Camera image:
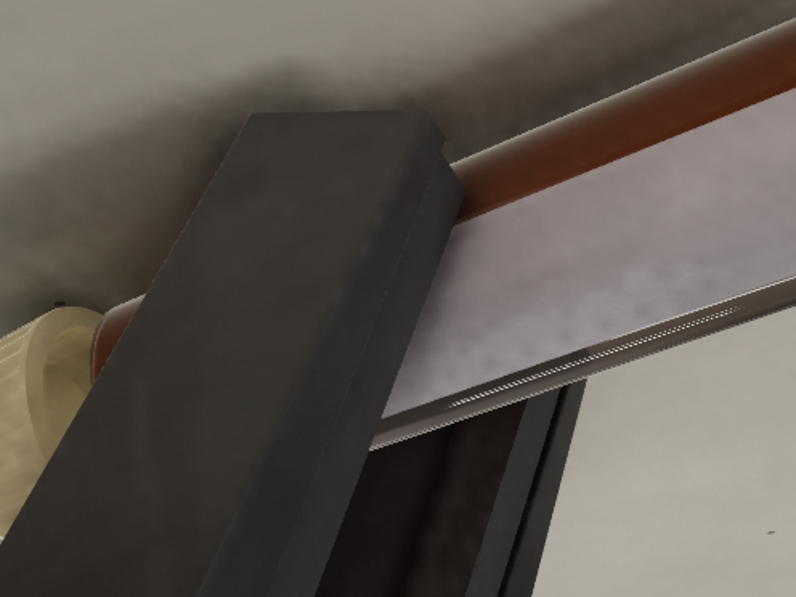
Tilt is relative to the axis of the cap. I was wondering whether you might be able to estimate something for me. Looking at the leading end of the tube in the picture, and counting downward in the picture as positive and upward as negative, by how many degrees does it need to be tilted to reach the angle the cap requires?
+4°
